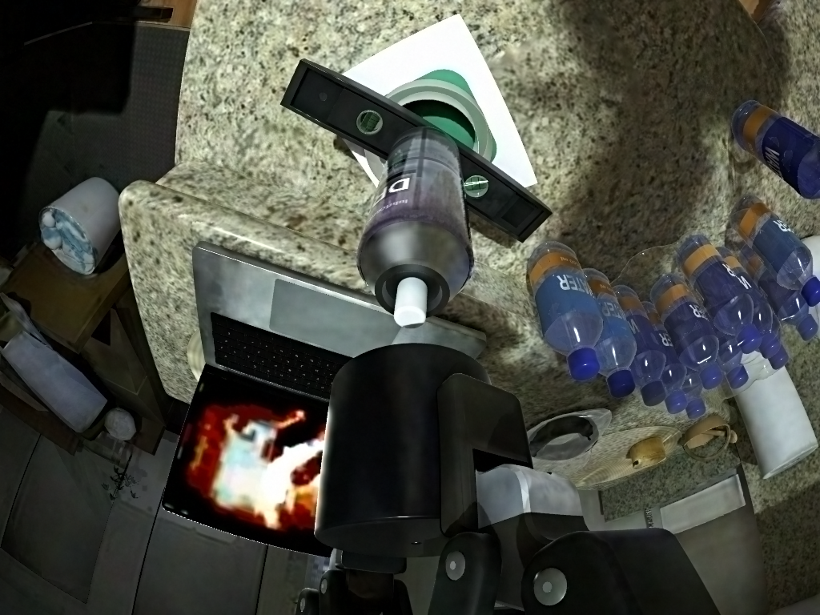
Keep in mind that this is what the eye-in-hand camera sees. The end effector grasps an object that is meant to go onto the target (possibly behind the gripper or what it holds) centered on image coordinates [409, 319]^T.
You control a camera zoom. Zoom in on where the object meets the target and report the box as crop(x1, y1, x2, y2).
crop(260, 270, 520, 530)
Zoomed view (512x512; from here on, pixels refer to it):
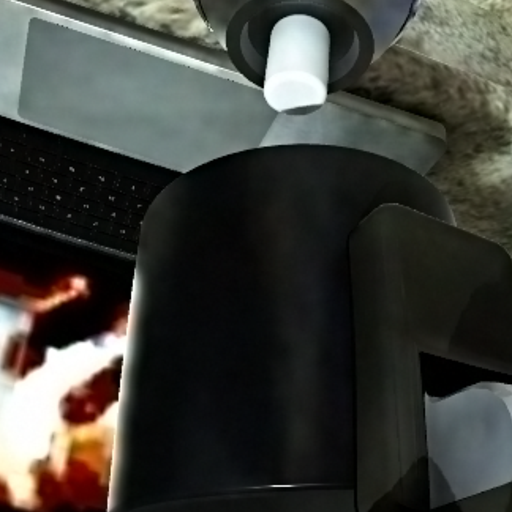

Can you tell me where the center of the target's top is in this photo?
(294, 98)

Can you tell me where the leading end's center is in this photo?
(298, 250)

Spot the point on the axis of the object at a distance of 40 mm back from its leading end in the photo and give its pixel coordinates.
(307, 490)

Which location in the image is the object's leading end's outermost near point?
(307, 142)

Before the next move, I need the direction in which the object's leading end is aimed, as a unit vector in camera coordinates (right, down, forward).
[-0.03, -0.65, 0.76]

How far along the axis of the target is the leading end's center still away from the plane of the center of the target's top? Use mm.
30.7 mm

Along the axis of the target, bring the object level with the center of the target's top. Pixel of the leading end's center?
(309, 110)

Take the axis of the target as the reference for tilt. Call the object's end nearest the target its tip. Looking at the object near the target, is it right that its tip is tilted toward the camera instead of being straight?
No

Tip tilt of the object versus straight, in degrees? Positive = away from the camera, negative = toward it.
+5°

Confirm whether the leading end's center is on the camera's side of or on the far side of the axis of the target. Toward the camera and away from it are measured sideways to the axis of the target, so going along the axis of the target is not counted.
far side

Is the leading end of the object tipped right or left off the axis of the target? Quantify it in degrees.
left, 5°

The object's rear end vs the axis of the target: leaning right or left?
right

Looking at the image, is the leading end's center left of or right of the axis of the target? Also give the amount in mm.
right, 2.9 mm
